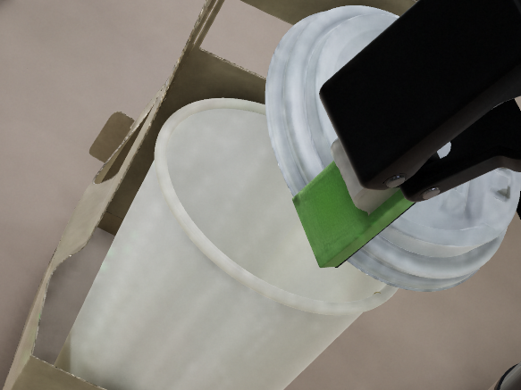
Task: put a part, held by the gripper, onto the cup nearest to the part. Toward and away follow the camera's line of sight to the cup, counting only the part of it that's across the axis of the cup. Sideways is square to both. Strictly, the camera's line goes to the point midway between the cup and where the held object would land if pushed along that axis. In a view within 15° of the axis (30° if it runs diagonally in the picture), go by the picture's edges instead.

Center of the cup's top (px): (287, 195)
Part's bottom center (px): (387, 147)
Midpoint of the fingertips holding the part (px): (404, 246)
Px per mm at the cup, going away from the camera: 1.8
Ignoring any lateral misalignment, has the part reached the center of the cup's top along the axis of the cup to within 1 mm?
No
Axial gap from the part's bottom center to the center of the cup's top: 33.1 mm
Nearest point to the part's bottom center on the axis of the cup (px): (340, 123)
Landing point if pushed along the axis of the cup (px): (332, 218)
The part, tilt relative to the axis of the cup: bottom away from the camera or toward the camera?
Away
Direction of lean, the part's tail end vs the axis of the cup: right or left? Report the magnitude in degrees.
16° right
